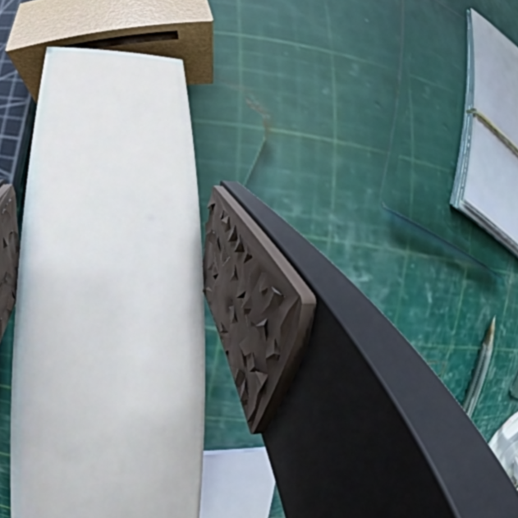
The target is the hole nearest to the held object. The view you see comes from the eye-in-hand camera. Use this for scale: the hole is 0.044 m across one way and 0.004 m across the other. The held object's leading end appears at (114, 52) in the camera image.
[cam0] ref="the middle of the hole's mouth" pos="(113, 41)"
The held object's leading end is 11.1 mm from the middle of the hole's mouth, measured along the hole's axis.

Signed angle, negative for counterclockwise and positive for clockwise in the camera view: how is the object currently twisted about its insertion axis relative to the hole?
17°
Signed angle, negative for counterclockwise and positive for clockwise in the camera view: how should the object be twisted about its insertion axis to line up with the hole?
-17°
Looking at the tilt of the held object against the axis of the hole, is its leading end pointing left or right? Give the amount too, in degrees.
0 deg
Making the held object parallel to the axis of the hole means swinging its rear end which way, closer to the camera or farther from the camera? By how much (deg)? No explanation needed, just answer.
0 deg
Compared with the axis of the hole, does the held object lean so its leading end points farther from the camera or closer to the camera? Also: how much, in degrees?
0 deg
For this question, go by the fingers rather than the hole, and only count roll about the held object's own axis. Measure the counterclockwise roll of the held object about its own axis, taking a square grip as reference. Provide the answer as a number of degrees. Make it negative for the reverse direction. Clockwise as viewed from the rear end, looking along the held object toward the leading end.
-6
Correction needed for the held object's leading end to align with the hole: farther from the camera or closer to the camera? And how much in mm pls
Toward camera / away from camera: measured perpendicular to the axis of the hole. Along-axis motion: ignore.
Farther, 4.0 mm
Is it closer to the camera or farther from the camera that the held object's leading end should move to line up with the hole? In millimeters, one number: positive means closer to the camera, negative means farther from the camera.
-4.0
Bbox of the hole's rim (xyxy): [50, 30, 178, 56]
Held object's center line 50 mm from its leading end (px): (114, 185)
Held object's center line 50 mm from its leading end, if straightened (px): (113, 185)
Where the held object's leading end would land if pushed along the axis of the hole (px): (115, 32)
